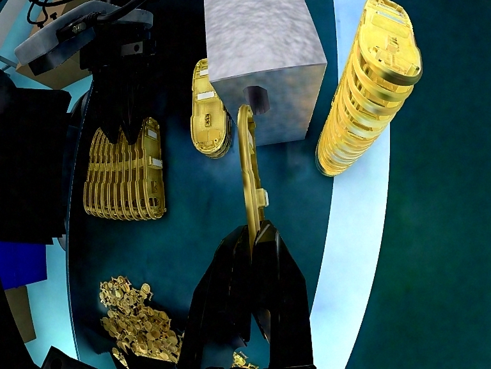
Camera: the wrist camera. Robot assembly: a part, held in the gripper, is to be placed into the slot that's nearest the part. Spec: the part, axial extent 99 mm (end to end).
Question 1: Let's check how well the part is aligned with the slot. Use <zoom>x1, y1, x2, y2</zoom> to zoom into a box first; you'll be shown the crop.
<zoom>150, 40, 360, 250</zoom>
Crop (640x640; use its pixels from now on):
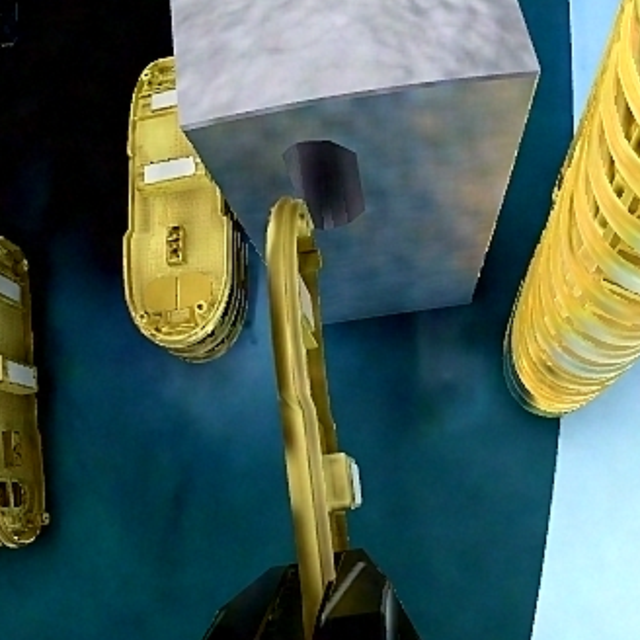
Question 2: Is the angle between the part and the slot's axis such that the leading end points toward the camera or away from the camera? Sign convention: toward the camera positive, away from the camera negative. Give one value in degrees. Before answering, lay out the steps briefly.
If it were straight, the part would be seen about 66° from end-on
It's seen about 67° from end-on
Its tail end leans 67 - 66 = 1° away from the camera, so its leading end points toward the camera
=> 1
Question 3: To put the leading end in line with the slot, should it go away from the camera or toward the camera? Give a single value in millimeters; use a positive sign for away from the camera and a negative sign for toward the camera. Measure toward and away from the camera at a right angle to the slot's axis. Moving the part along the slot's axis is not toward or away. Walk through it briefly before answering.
Leading end at (291, 208), slot at (328, 189)
Gap along the axis ≈ 3.6 mm
Pushed straight in, it lands at (289, 189)
Its miss has a component of 5.2 px toward the camera
Scale that way ≈ 2.46 px/mm
Offset = 5.2 / 2.46 = 2.1 mm
=> 2.1
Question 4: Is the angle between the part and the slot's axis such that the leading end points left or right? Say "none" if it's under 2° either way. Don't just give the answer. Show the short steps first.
Leading end at (291, 208)
50 mm back along its center line: (328, 508)
If it were straight, that would be at (330, 507)
The difference has a component of 2.6 px left
At about 6.4 px/mm, that's 2.6 / 6.4 = 0.4 mm
Its tail end leans asin(0.4 / 50) = 0° that way
=> none
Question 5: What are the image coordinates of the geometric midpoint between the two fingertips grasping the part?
(326, 572)
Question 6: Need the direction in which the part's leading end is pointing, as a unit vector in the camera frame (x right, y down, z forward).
[-0.11, -0.99, 0.09]
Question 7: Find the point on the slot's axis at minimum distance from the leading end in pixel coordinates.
(331, 208)
